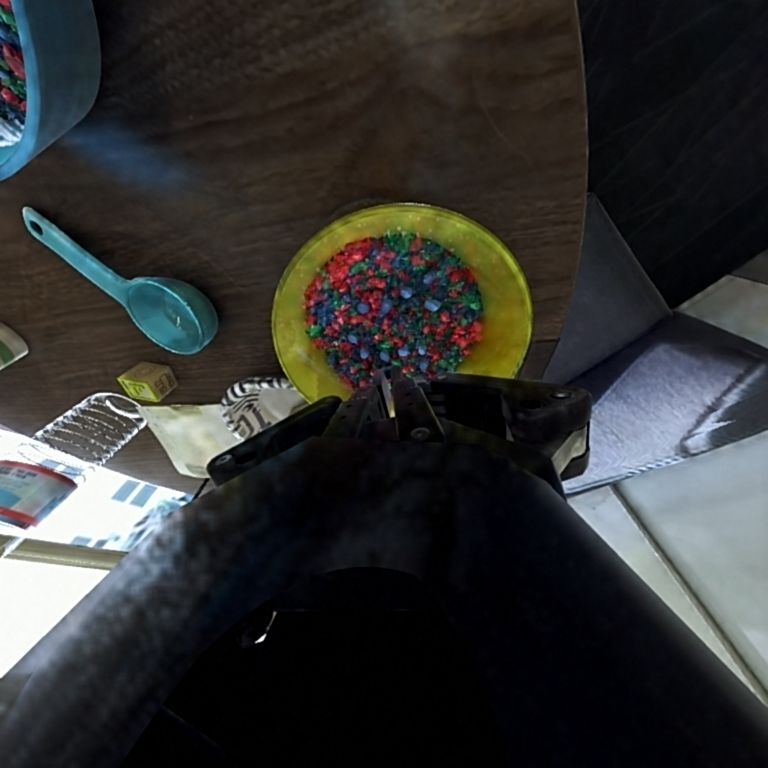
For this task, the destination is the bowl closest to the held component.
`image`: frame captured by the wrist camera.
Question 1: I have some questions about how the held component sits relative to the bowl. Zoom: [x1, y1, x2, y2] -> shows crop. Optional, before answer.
[150, 90, 610, 550]
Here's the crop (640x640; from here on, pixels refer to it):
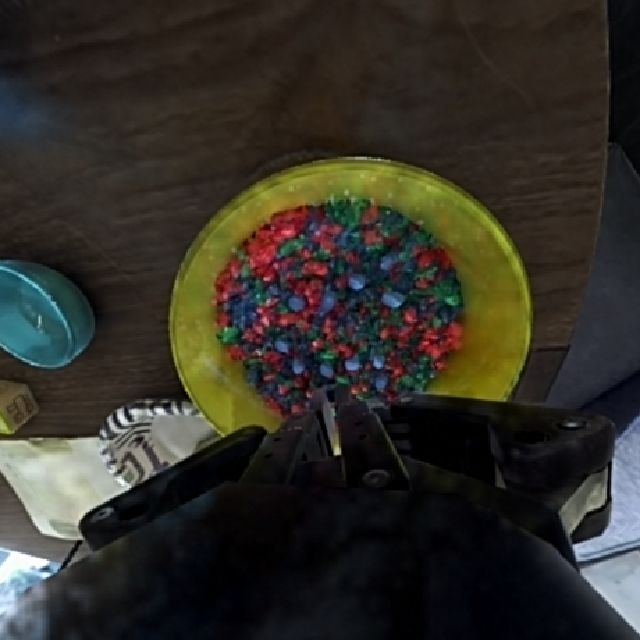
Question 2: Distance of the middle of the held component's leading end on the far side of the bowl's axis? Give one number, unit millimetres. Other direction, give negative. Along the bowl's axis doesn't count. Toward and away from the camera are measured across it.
+3.5
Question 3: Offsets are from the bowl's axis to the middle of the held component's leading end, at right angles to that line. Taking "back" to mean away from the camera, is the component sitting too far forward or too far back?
too far back
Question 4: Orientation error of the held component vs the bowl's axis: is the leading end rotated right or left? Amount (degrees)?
Unclear from this view: probably between 13° left and 19° right. I'd look again from closer, or from another side.
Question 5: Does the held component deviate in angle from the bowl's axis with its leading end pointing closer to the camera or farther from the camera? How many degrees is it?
Hard to tell from this view: probably between 26° closer and 6° farther. A closer look or another angle would help.
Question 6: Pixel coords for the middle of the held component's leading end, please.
(332, 391)
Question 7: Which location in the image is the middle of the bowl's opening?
(345, 375)
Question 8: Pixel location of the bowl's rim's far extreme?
(342, 477)
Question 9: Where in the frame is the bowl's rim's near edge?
(349, 169)
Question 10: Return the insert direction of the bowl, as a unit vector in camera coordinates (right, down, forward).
[0.03, -0.65, 0.76]
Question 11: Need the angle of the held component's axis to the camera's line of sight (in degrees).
40°
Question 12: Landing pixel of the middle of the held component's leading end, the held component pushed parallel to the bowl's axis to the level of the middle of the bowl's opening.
(332, 381)
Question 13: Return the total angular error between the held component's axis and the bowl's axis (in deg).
7°
